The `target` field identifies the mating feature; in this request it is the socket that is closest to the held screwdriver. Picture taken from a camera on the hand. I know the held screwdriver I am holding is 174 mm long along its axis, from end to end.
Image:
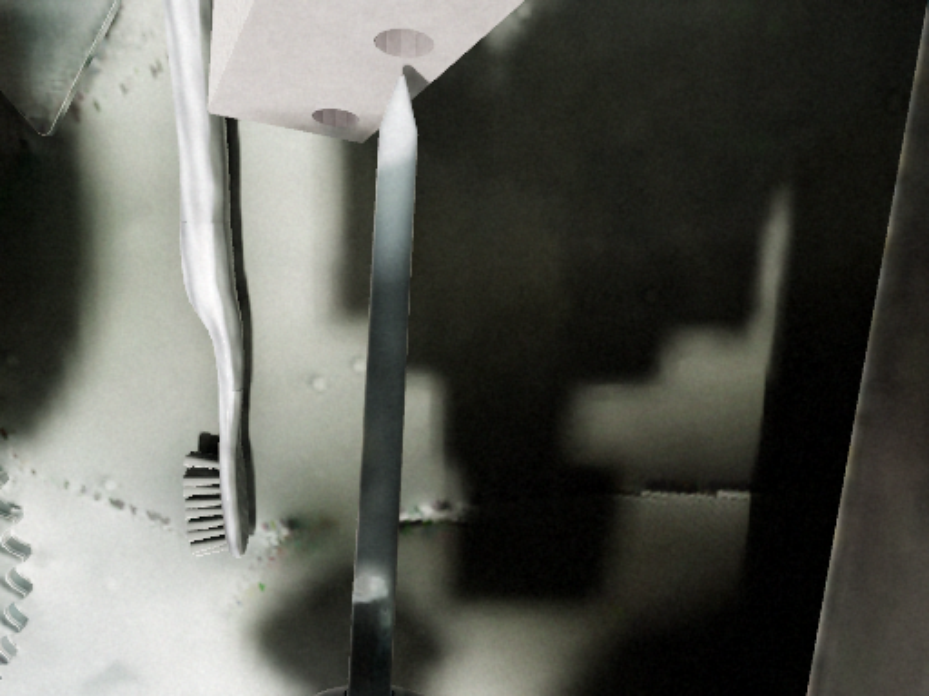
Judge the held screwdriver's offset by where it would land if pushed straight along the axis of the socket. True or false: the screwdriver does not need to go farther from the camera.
True
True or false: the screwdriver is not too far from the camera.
False
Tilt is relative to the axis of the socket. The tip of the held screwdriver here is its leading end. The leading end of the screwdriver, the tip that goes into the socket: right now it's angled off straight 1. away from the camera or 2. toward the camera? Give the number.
1
